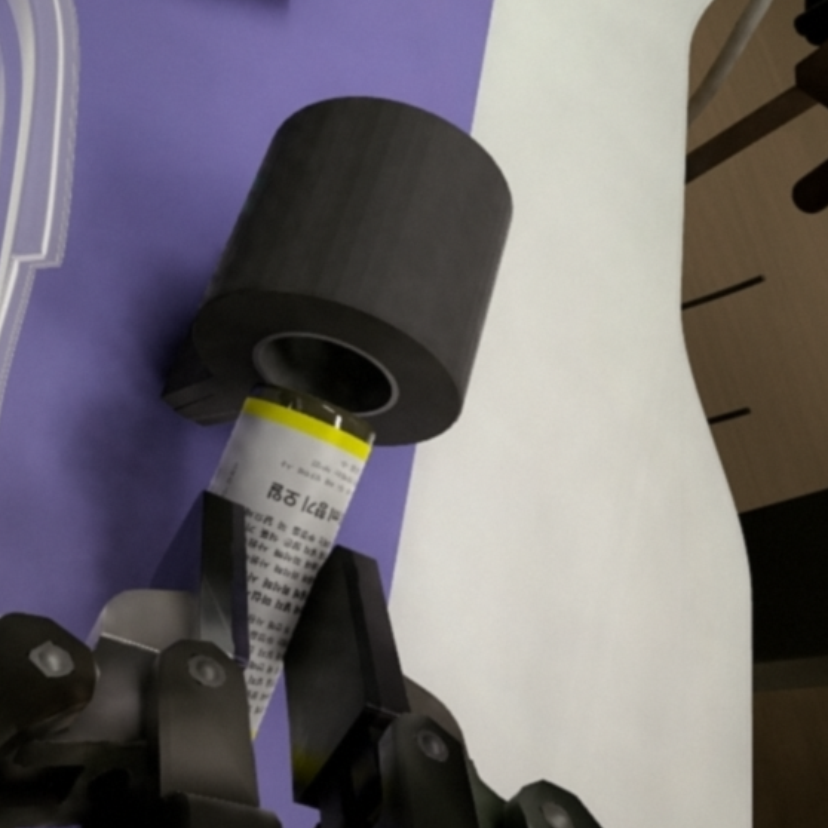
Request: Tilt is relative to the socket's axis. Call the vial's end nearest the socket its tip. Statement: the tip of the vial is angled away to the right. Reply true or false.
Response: true

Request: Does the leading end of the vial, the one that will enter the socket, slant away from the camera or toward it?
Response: toward
